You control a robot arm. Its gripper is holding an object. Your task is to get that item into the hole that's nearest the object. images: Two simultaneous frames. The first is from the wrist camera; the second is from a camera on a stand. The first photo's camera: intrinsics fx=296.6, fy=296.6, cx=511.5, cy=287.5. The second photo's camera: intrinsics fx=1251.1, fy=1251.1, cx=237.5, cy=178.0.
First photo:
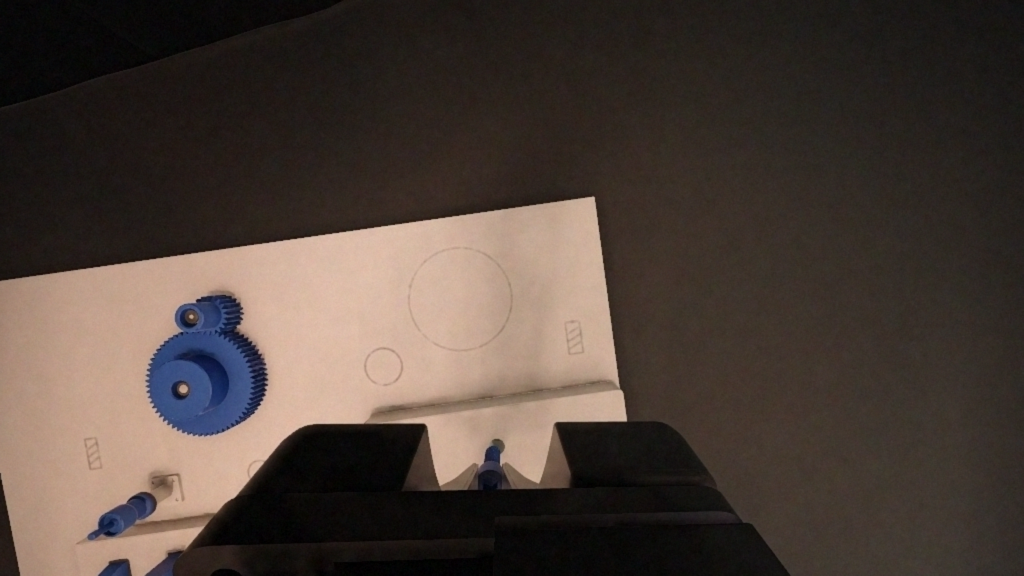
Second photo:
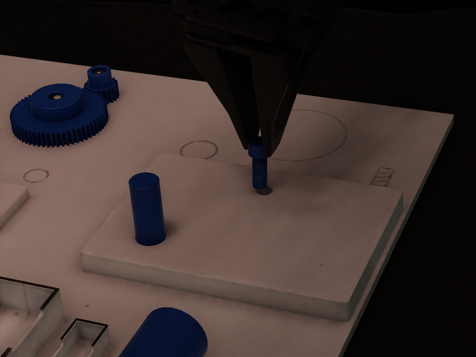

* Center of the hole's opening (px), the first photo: (496, 446)
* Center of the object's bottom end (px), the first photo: (492, 452)
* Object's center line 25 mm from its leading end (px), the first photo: (489, 479)
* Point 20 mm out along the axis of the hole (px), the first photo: (494, 469)
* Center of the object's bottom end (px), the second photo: (259, 185)
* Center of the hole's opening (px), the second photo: (264, 190)
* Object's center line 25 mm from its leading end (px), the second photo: (259, 146)
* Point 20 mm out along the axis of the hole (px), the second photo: (262, 160)
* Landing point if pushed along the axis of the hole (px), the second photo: (260, 191)
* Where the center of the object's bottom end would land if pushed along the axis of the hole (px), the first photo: (493, 449)
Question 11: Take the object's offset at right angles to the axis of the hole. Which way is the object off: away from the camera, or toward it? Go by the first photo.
away
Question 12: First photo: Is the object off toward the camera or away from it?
away
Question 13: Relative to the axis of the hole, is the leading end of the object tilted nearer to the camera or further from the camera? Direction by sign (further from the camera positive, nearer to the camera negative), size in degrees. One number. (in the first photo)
+5
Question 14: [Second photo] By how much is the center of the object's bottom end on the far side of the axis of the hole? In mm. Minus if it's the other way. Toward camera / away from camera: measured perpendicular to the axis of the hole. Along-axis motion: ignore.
0
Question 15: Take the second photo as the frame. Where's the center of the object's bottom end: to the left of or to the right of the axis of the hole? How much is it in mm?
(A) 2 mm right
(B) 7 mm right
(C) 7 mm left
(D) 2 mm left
D
